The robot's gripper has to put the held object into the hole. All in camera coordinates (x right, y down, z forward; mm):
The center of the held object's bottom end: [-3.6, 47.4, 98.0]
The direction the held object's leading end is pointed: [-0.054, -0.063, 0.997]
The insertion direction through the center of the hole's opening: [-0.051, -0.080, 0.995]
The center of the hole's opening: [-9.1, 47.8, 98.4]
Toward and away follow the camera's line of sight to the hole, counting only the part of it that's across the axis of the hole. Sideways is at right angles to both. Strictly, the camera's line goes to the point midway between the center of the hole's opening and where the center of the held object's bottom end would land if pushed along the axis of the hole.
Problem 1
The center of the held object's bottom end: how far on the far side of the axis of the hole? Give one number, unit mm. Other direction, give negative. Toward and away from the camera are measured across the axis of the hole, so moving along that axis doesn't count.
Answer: -0.7

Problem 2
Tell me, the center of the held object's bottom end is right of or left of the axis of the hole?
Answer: Right

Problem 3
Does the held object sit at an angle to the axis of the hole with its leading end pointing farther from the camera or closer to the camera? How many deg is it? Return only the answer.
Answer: Farther, 1.0°
